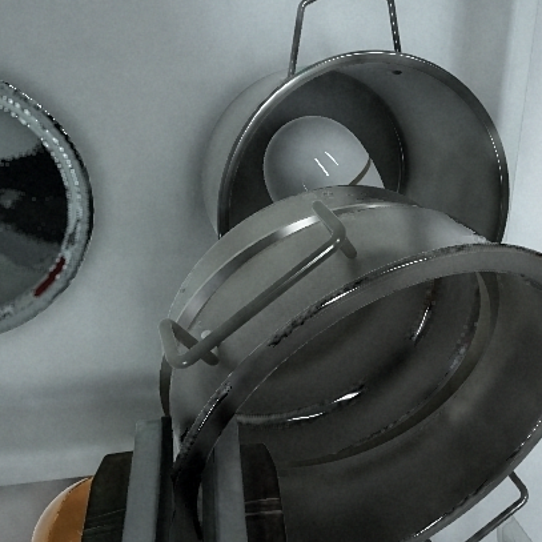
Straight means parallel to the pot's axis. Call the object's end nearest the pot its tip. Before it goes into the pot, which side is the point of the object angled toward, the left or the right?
It's angled toward the left.
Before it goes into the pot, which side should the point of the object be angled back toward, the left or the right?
It should be angled back toward the right.
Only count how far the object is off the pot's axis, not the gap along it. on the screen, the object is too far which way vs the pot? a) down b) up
a
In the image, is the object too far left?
Yes
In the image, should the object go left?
No
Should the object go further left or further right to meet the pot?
right
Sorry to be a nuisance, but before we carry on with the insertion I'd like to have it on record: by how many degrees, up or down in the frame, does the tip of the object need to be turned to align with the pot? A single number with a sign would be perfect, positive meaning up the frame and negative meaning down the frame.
-18°
